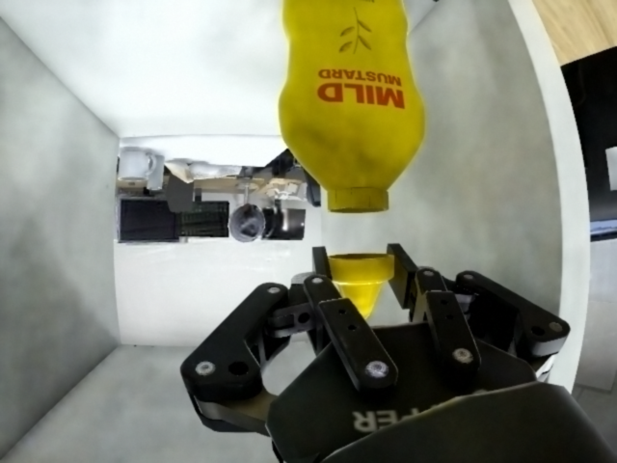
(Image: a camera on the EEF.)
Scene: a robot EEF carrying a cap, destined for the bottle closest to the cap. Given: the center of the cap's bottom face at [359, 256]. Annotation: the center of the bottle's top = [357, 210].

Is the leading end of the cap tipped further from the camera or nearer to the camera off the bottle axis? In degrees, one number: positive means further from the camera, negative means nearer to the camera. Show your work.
If it were straight, the cap would be seen about 93° from end-on
It's seen about 95° from end-on
Its back end leans 95 - 93 = 2° further from the camera, so its leading end points nearer to the camera
Final answer: -2
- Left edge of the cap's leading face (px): [324, 256]
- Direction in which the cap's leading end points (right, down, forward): [-0.03, -1.00, 0.00]
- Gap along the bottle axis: 24.0 mm
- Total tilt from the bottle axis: 2°
